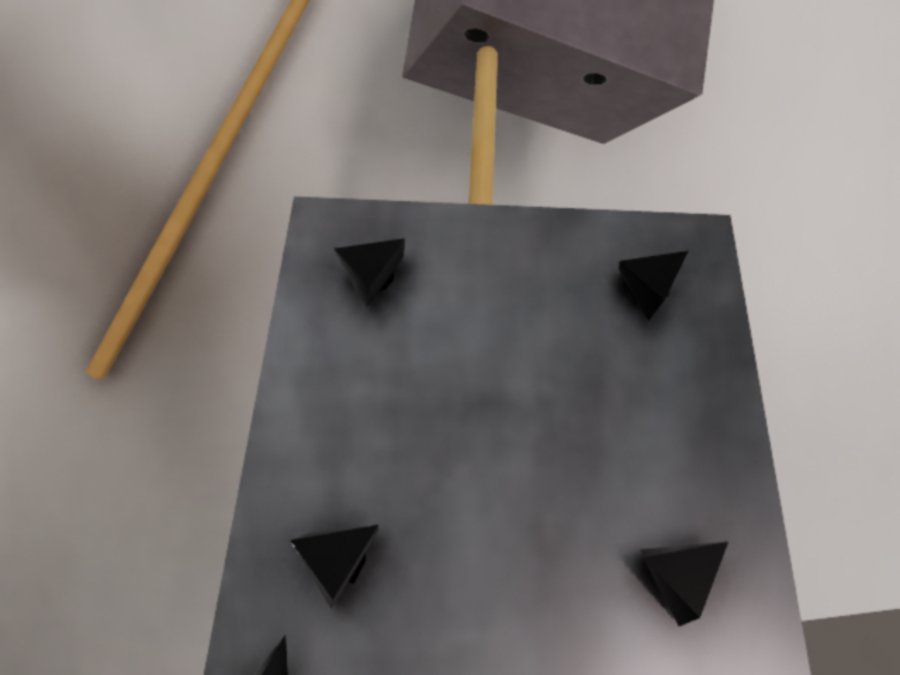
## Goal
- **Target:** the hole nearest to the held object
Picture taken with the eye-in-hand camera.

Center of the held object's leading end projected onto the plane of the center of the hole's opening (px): (489, 37)
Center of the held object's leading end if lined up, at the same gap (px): (474, 47)
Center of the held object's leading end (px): (487, 49)

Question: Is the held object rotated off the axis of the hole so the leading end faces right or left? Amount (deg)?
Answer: Left, 5 degrees

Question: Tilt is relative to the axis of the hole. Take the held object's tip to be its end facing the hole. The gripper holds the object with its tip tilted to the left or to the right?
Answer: The tip is tilted to the left.
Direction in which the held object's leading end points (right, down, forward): [0.05, -0.98, 0.20]
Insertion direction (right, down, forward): [0.15, -0.98, 0.09]
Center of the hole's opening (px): (476, 35)
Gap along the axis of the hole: 3.0 mm
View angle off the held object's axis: 56 degrees

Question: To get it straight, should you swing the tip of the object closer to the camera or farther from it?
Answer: closer
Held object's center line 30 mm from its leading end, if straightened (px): (468, 173)
